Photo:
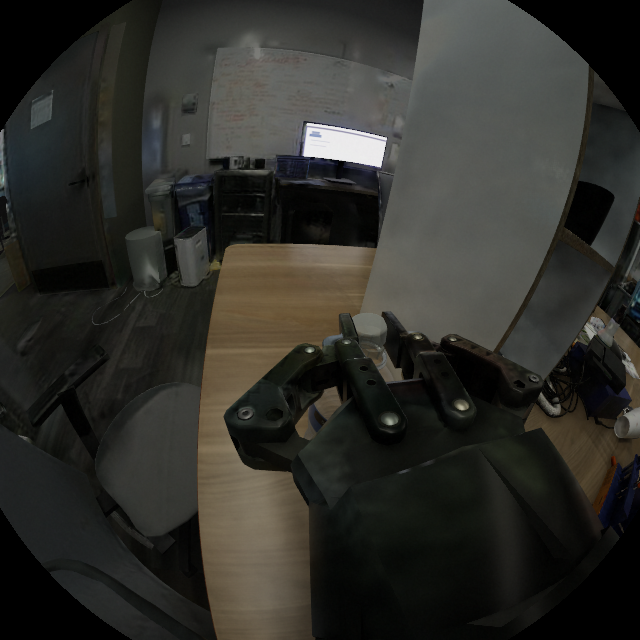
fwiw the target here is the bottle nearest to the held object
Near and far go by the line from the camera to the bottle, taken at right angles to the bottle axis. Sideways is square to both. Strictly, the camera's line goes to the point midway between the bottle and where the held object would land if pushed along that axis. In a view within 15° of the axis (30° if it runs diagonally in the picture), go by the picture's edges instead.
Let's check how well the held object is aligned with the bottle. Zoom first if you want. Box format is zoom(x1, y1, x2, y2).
zoom(310, 300, 410, 400)
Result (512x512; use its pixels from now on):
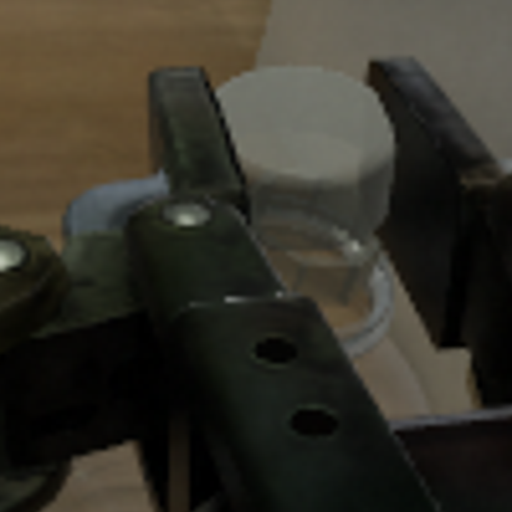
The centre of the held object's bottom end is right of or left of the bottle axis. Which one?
Left
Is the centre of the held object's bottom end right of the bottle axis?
No
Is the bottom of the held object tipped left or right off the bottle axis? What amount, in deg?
10° right
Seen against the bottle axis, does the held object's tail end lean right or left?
Left
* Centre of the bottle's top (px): (315, 215)
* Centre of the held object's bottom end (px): (293, 188)
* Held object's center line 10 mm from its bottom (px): (299, 125)
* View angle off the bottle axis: 51°
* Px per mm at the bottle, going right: 7.6
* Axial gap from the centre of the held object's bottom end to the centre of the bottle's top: 4.0 mm
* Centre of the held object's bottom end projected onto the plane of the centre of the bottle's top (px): (286, 211)
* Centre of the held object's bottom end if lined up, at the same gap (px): (323, 192)
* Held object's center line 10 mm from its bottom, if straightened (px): (313, 127)
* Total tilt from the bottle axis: 10°
